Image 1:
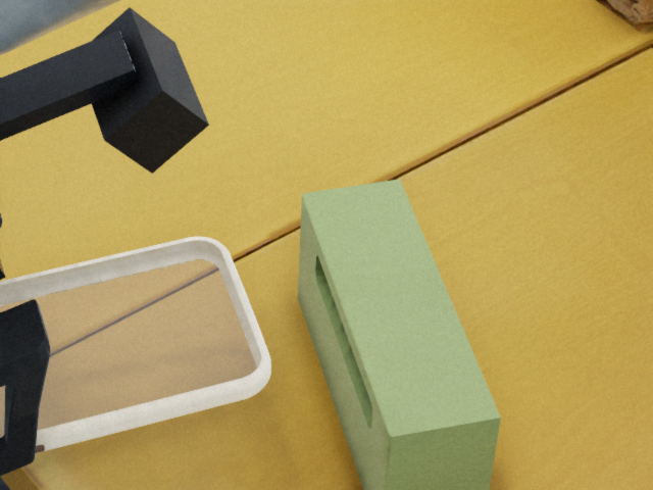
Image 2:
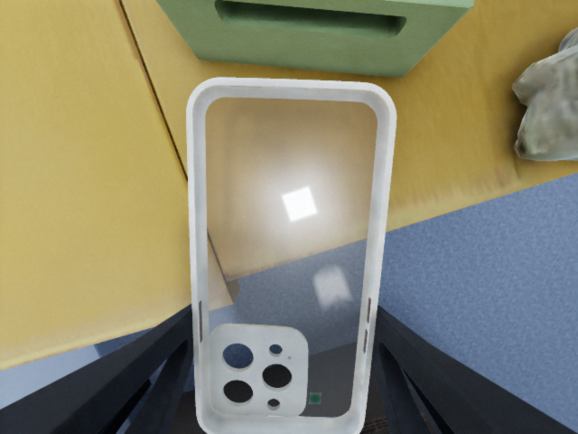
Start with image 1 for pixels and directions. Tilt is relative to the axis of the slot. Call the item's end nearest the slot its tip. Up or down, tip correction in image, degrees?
Down 5°
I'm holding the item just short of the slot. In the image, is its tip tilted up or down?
Up
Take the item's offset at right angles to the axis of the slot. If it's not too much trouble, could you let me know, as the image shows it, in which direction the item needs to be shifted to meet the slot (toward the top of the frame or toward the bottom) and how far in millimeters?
Toward the bottom of the frame, 17.0 mm
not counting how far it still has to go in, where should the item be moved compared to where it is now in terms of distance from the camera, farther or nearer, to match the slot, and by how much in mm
farther, 12.2 mm
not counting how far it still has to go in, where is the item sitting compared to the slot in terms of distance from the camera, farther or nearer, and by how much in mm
nearer, 12.2 mm
